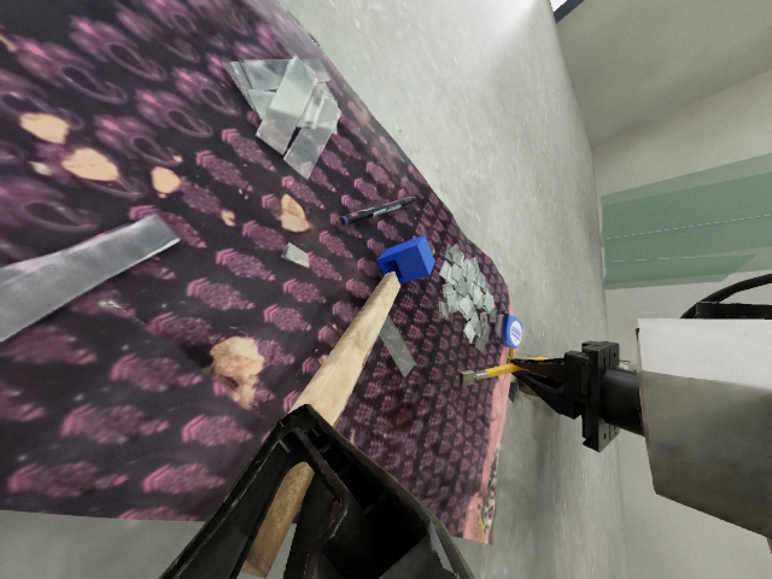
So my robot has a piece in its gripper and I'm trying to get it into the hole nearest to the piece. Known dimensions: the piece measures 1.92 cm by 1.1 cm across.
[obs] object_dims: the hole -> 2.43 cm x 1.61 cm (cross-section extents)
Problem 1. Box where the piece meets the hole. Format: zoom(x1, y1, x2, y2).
zoom(340, 200, 470, 330)
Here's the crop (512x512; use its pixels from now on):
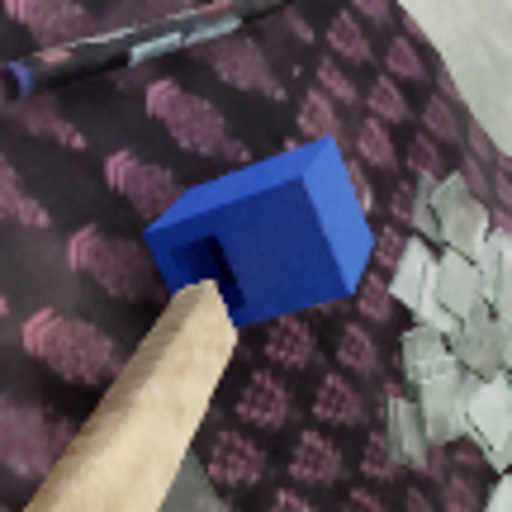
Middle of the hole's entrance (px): x=208, y=277
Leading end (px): x=208, y=314
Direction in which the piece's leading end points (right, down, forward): [0.23, -0.39, 0.89]

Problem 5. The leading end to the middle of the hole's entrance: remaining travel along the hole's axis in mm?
Can't tell exactly at this size: probably 14 to 41 mm. A closer look would settle it.
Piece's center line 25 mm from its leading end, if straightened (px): x=179, y=355
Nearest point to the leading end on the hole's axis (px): x=188, y=302
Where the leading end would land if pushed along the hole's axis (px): x=226, y=288

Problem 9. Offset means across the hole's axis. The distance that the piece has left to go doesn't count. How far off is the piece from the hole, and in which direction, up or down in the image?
2.8 mm down

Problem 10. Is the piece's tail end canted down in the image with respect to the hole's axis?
No

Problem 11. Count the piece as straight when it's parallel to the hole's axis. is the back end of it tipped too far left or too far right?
right
